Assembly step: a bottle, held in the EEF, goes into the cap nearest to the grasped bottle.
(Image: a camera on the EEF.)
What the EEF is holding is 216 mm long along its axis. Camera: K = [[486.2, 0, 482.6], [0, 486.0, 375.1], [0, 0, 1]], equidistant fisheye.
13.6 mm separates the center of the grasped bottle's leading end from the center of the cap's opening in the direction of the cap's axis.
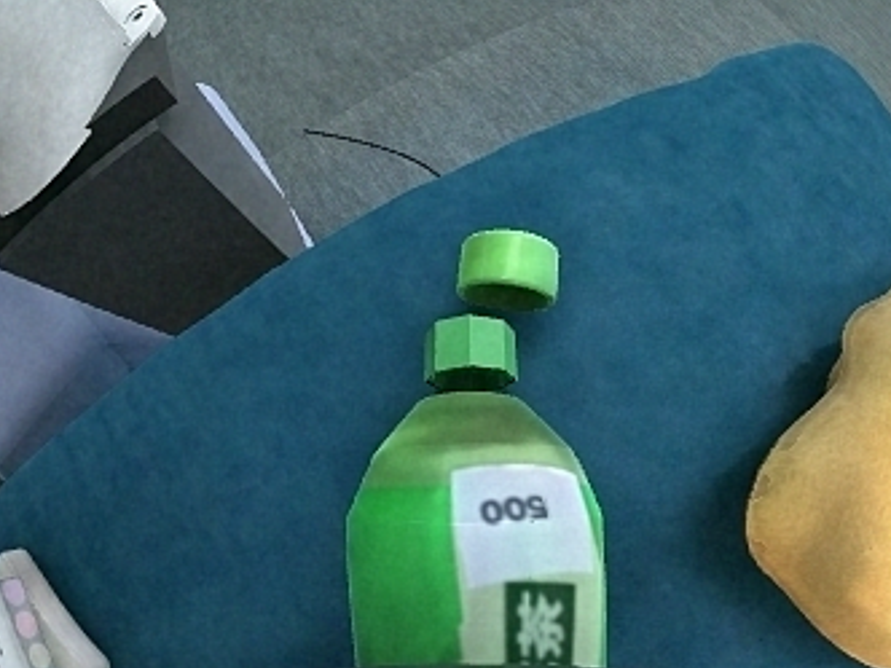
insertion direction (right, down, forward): [0.11, -0.98, 0.13]
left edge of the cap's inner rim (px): (461, 293)
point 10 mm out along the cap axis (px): (502, 329)
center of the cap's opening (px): (506, 298)

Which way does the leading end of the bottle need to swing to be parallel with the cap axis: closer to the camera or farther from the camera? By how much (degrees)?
10 degrees closer

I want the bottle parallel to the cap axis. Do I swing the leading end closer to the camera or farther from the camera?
closer

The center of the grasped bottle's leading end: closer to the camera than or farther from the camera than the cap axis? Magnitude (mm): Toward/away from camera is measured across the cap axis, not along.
Unclear from this view: probably between 15.0 mm closer and 3.0 mm closer. A closer look or another angle would help.
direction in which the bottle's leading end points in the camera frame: [-0.02, -0.95, 0.30]
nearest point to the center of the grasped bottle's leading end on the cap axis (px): (501, 341)

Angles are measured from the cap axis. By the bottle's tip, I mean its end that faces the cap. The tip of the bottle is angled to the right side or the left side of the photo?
It is angled to the left side.

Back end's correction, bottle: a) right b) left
b
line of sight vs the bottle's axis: 67 degrees

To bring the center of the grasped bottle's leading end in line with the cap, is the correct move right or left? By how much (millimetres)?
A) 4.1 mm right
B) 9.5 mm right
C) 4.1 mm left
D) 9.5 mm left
B

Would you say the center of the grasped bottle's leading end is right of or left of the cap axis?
left
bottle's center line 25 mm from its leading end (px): (471, 418)
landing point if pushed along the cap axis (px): (475, 288)
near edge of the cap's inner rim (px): (509, 284)
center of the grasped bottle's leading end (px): (470, 333)
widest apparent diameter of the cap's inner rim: 88 px
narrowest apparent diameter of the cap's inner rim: 26 px
